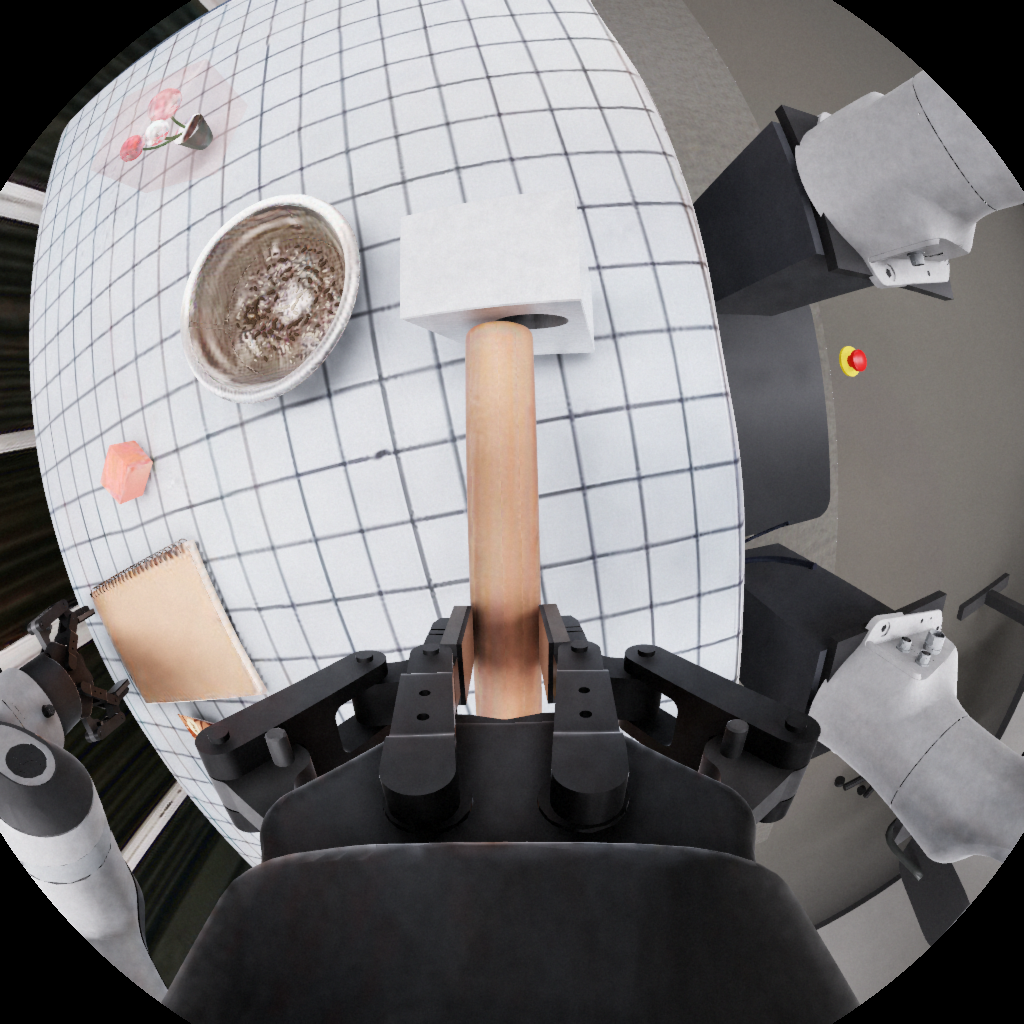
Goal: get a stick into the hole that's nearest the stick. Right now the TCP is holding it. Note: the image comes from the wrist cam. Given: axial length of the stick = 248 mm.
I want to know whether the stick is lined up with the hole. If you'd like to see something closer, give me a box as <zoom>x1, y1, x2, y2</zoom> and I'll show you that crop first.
<zoom>360, 240, 660, 540</zoom>
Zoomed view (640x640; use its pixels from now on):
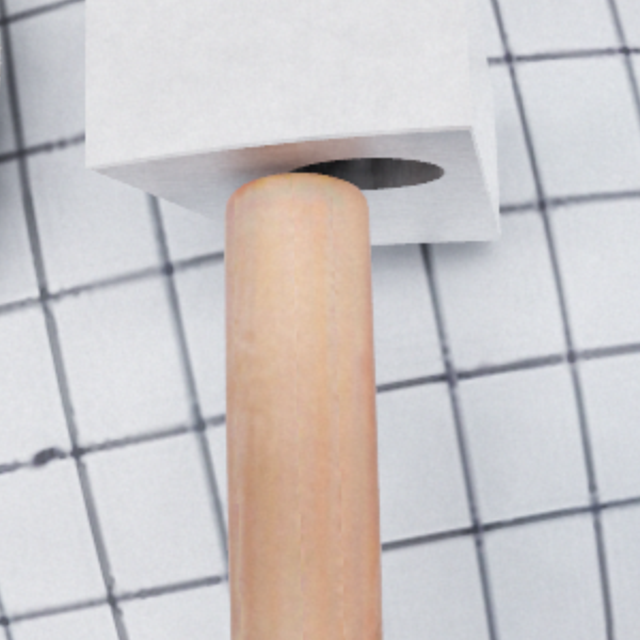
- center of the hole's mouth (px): (364, 175)
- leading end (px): (295, 194)
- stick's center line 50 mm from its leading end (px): (301, 450)
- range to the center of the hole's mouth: 17.3 cm
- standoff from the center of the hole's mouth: 3.1 mm
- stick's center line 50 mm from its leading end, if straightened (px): (304, 452)
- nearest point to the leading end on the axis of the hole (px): (365, 190)
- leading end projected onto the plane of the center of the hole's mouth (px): (295, 179)
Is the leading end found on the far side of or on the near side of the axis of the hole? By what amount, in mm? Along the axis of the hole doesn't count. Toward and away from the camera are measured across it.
far side, 1.2 mm
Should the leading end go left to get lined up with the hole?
no
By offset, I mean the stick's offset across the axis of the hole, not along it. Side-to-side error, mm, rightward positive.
-13.2 mm
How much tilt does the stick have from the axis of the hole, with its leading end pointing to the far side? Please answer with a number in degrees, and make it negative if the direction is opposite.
12.9
